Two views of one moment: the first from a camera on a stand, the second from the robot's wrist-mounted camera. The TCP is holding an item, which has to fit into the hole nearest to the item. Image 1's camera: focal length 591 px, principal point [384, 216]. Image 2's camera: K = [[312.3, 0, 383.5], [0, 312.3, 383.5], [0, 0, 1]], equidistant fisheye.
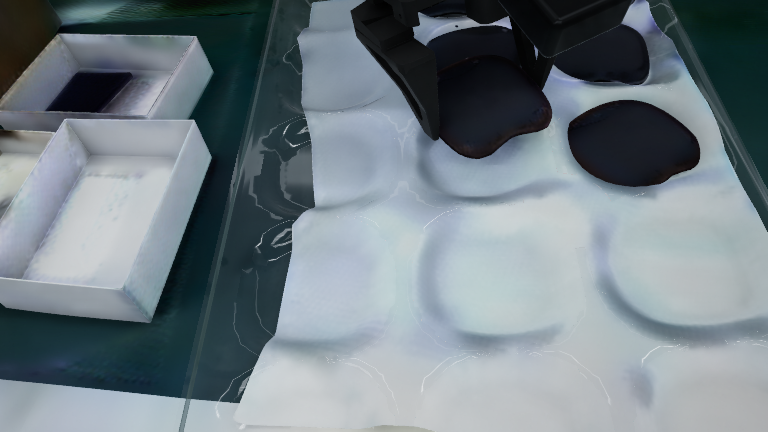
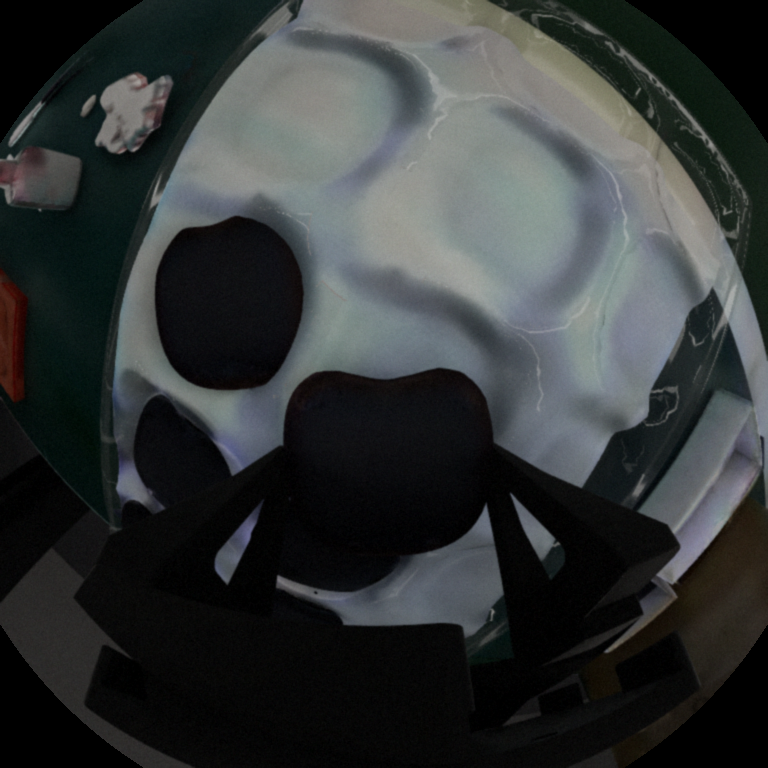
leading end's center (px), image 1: [484, 105]
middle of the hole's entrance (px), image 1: [473, 148]
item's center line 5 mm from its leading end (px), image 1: [484, 100]
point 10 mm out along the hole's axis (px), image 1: [472, 137]
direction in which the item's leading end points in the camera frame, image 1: [0.05, 0.51, 0.86]
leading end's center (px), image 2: [386, 466]
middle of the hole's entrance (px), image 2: [424, 415]
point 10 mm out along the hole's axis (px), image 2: [427, 425]
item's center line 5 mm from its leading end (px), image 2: [386, 472]
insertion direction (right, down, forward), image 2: [0.01, -0.29, 0.96]
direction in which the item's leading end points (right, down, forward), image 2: [0.02, -0.14, 0.99]
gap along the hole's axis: 0.0211 m
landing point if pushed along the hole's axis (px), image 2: [386, 440]
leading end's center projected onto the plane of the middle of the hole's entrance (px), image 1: [484, 129]
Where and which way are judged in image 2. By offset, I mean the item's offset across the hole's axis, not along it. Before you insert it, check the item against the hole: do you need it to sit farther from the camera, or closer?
Closer
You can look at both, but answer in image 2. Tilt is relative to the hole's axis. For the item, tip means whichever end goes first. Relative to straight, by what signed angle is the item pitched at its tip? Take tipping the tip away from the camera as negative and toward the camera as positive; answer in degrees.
-9°
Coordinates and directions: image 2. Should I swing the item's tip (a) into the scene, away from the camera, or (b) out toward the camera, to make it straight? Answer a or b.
b
